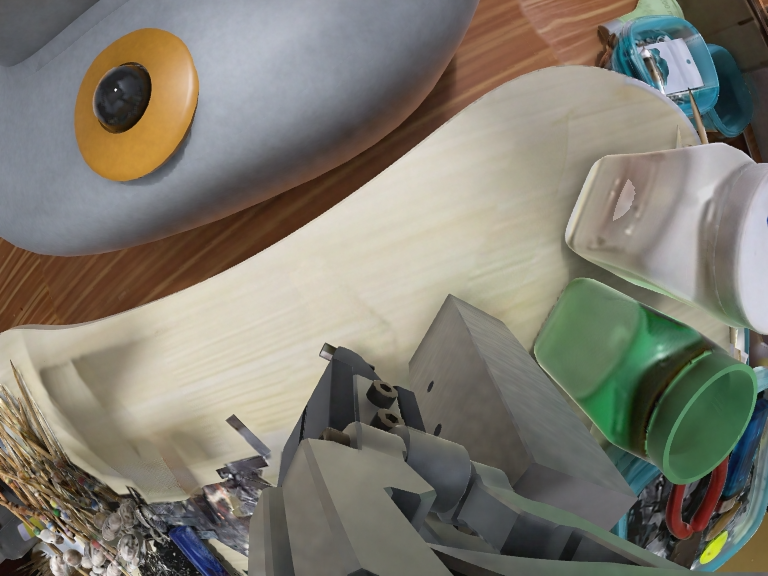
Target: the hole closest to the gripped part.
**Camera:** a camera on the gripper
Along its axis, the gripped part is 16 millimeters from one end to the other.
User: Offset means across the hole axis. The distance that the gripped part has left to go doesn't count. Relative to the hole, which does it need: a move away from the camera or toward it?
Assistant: away
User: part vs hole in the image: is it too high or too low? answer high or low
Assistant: high
